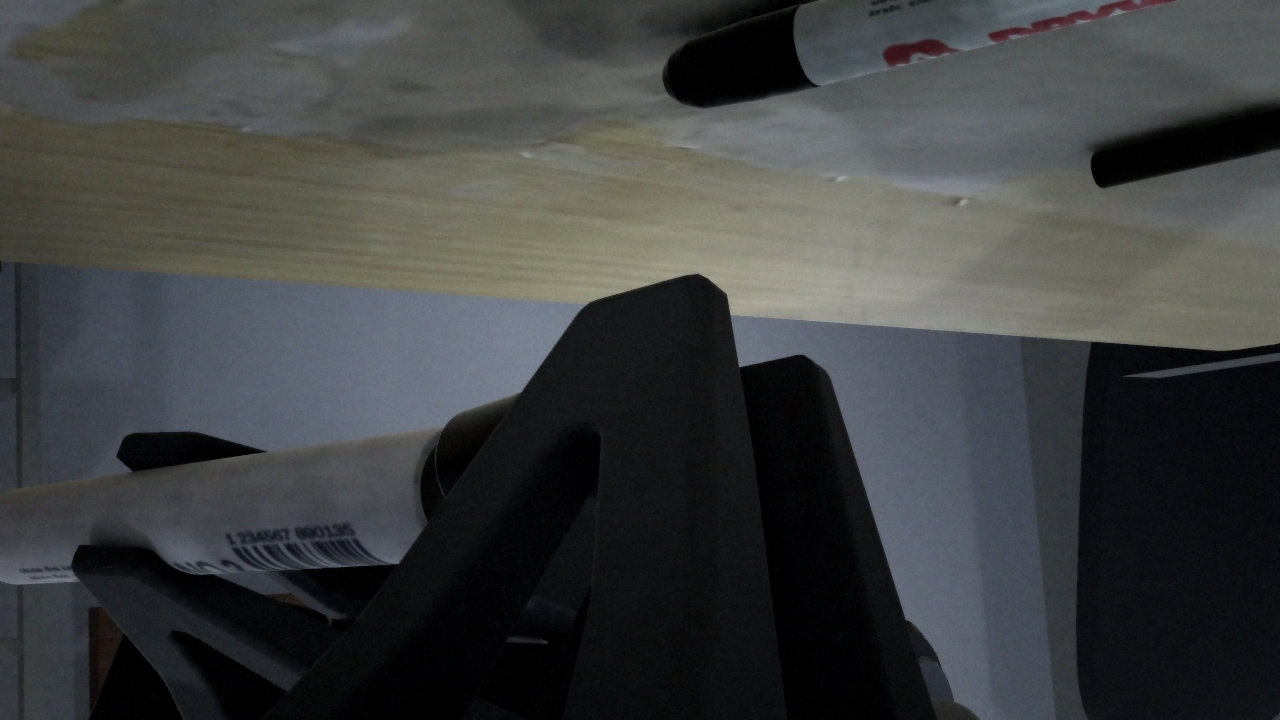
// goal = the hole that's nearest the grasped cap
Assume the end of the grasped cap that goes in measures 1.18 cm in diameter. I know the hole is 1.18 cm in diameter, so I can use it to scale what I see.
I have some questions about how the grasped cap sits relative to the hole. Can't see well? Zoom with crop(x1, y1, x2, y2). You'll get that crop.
crop(300, 350, 550, 600)
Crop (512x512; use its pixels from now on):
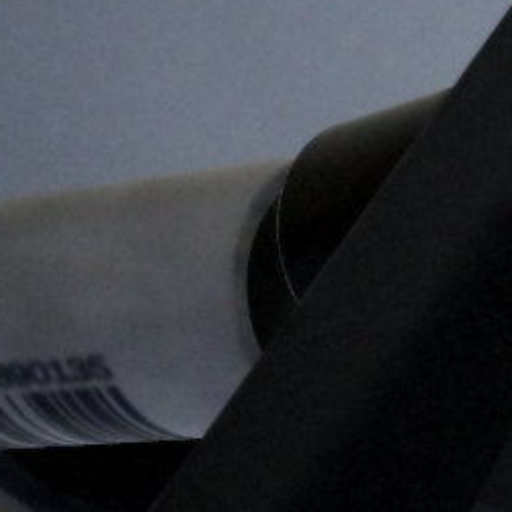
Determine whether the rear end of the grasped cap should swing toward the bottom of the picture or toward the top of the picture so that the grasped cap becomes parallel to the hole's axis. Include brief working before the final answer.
Leading end at x=365, y=244
10 mm back along its center line: x=508, y=203
If it were straight, that would be at x=511, y=227
The difference has a component of 24.0 px toward the top of the picture
At about 21.8 px/mm, that's 24.0 / 21.8 = 1.1 mm
Its rear end leans asin(1.1 / 10) = 6° that way, so its leading end points toward the bottom of the picture
So: Down
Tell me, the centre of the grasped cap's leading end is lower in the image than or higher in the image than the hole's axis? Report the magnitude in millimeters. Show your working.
Leading end at x=365, y=244, hole at x=342, y=289
Gap along the axis ≈ 6.5 mm
Pushed straight in, it lands at x=278, y=254
Its miss has a component of 42.2 px toward the top of the picture
Scale that way ≈ 20.06 px/mm
Offset = 42.2 / 20.06 = 2.1 mm
So: Higher, 2.1 mm
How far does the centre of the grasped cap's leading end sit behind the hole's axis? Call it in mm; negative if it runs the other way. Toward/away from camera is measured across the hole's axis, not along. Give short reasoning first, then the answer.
Leading end at x=365, y=244, hole at x=342, y=289
Gap along the axis ≈ 6.5 mm
Pushed straight in, it lands at x=278, y=254
Its miss has a component of 60.1 px toward the viewer
Scale that way ≈ 15.29 px/mm
Offset = 60.1 / 15.29 = 3.9 mm
So: -3.9
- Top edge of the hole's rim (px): x=330, y=169
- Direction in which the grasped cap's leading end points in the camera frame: [-0.73, 0.23, 0.64]
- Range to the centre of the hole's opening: 15.4 cm
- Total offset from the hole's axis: 4.5 mm
